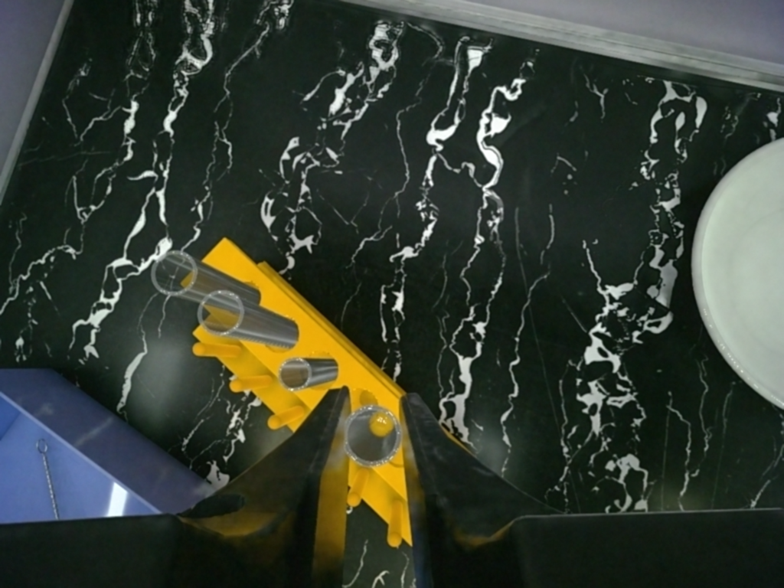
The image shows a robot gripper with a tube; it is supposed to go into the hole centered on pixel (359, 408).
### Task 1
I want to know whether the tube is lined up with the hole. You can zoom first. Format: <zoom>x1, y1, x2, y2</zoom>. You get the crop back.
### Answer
<zoom>300, 320, 460, 480</zoom>
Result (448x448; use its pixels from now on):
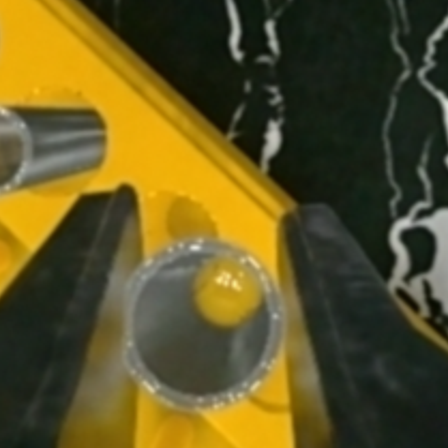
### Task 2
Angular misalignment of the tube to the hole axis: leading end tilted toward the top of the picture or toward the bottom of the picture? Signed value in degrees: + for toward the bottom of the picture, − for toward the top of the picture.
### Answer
6
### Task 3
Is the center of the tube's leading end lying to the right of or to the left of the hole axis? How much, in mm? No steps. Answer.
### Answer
Right, 13.6 mm
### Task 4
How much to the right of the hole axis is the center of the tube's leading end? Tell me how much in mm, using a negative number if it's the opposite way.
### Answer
13.6
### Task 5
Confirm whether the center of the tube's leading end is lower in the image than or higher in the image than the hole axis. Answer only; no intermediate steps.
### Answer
Lower
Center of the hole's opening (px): x=166, y=247
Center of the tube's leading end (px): x=229, y=289
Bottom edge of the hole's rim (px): x=165, y=302
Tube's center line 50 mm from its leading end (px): x=223, y=296
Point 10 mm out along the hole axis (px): x=161, y=251
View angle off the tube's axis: 2 degrees
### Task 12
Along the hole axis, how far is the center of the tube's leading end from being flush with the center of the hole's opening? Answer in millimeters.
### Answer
Can't tell exactly when looking along the axis: about 0 to 19 mm. A side view would settle it.
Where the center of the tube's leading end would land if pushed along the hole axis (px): x=232, y=281
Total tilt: 6 degrees
